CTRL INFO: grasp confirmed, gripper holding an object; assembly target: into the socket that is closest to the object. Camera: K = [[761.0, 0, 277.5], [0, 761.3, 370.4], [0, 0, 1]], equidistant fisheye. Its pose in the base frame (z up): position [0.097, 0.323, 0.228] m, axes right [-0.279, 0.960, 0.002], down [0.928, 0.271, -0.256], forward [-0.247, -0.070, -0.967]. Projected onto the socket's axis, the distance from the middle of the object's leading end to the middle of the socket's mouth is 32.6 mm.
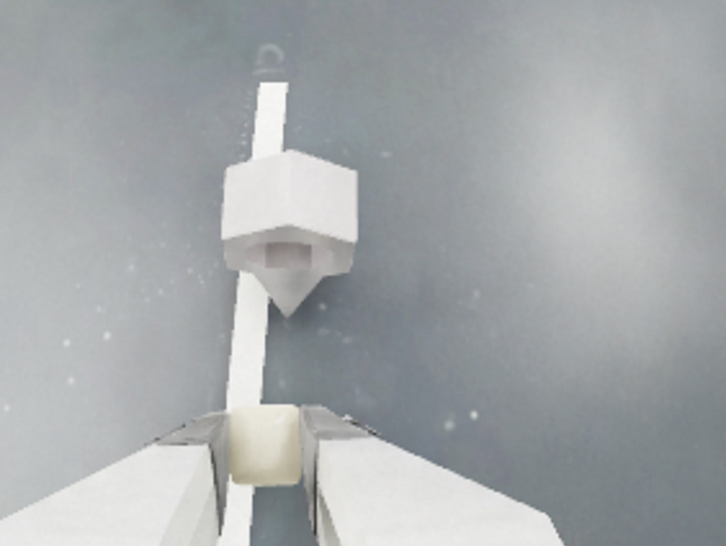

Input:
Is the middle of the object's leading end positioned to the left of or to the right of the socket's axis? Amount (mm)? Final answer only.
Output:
Left, 4.1 mm
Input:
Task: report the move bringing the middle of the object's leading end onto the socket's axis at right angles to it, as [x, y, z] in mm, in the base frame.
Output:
[-1.0, 4.0, 7.8]
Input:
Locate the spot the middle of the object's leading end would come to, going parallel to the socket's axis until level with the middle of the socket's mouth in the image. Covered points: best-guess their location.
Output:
x=270, y=268
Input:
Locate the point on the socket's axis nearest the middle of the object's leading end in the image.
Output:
x=283, y=399
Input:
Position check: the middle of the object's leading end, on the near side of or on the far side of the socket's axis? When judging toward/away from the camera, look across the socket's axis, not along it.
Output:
Far side
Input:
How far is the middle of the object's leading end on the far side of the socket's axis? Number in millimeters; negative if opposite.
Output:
+7.9
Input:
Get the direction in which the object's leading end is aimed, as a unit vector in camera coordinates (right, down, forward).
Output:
[-0.03, -0.97, 0.25]
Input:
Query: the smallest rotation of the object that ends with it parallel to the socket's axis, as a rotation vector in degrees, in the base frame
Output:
[0, 0, -4]
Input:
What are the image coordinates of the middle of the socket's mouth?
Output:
x=288, y=256
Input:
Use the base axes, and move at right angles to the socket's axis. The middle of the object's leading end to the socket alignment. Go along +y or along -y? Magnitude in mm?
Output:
+y, 4.0 mm
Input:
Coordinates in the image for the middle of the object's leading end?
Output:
x=264, y=406
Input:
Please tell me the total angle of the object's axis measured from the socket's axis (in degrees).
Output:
4°
